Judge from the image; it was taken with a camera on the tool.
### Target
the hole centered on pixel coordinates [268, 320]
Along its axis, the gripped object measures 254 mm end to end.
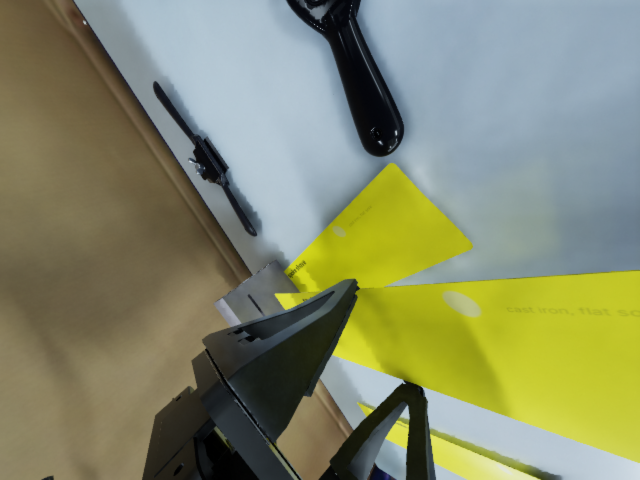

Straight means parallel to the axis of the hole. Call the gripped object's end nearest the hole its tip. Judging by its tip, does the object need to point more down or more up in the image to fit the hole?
down

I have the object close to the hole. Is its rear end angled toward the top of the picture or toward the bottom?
Bottom

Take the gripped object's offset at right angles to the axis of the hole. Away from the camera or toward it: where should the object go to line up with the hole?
Toward it

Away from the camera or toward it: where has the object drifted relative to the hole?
Away from it

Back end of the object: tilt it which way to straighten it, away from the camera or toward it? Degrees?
Away from the camera, 4°

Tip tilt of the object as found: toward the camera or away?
As found, the tip is tilted 4° away from the camera.
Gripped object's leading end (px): [292, 320]
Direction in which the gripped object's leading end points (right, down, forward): [-0.55, 0.24, 0.80]
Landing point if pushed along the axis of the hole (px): [281, 322]
